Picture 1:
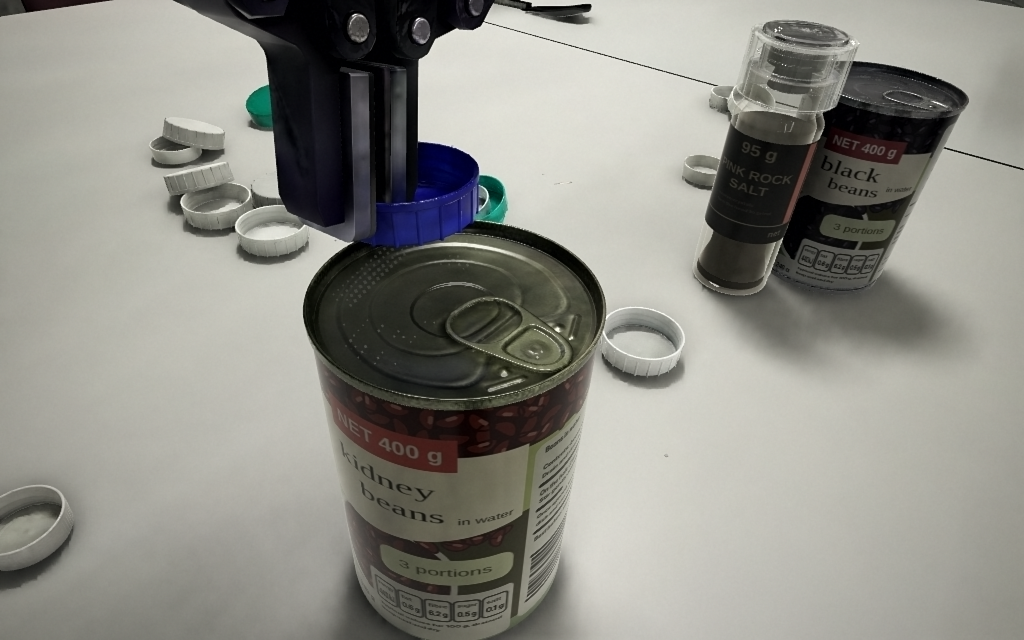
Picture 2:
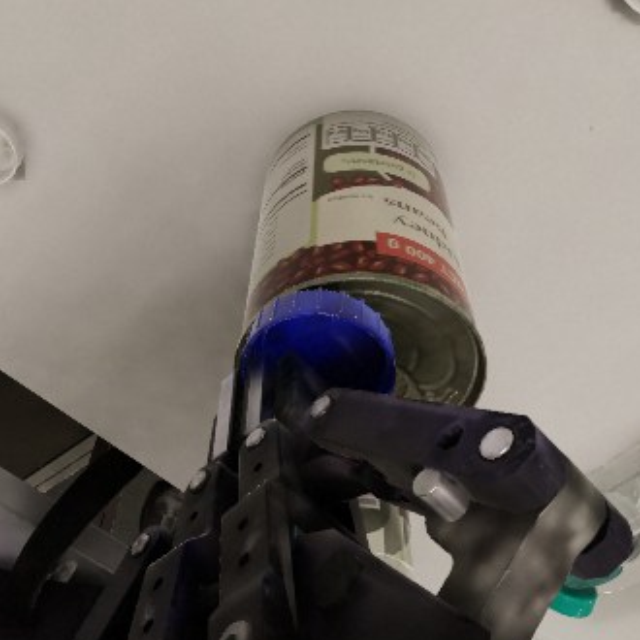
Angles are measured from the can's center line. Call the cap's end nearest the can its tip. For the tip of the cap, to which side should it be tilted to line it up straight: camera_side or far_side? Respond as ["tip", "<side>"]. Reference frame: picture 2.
["tip", "camera_side"]
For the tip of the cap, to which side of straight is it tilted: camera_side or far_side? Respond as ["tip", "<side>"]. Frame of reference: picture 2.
["tip", "far_side"]
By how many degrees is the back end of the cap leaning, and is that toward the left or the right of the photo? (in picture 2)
2.0°, toward the left.
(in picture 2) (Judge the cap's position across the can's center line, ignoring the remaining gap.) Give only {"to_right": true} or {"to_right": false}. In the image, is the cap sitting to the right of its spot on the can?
{"to_right": false}
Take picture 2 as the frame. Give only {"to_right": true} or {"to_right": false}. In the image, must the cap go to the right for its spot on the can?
{"to_right": true}
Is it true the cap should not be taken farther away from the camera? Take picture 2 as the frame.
No
